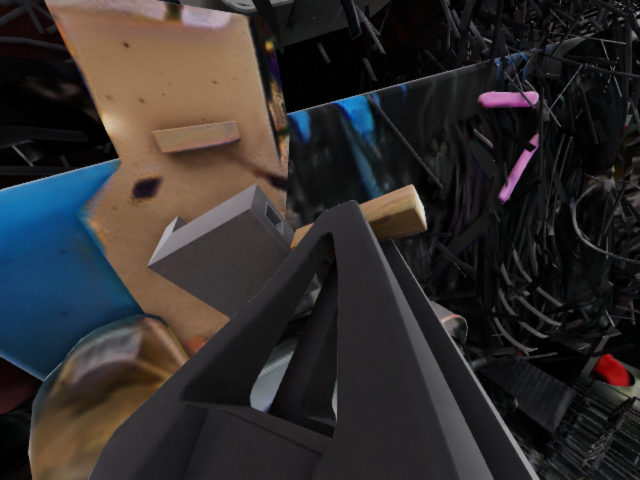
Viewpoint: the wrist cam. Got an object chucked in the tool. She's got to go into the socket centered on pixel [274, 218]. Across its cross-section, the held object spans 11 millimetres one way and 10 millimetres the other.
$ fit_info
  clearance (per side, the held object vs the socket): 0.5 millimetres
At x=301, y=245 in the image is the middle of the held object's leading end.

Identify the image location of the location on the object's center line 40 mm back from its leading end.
x=392, y=215
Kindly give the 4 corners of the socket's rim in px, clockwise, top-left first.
x=267, y=202, x=282, y=222, x=282, y=235, x=265, y=215
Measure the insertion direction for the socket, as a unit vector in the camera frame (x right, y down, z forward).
[-0.88, 0.44, 0.18]
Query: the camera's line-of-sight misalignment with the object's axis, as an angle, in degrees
49°
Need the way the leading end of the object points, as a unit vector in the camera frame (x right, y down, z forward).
[-0.78, 0.25, 0.58]
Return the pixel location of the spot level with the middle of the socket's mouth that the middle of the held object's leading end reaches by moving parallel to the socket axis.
x=289, y=251
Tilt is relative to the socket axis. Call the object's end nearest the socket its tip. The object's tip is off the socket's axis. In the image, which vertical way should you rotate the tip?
Down
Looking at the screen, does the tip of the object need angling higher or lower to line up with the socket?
Lower
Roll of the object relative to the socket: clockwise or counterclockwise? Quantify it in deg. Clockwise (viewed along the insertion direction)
counterclockwise, 3°
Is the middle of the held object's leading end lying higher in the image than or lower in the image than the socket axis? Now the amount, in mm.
lower, 15.4 mm
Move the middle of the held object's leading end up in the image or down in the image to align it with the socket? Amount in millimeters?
up, 15.4 mm
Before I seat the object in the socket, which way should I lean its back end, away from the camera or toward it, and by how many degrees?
Away from the camera, by 26 degrees.
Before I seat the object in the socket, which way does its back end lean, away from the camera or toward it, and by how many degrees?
Toward the camera, by 26 degrees.
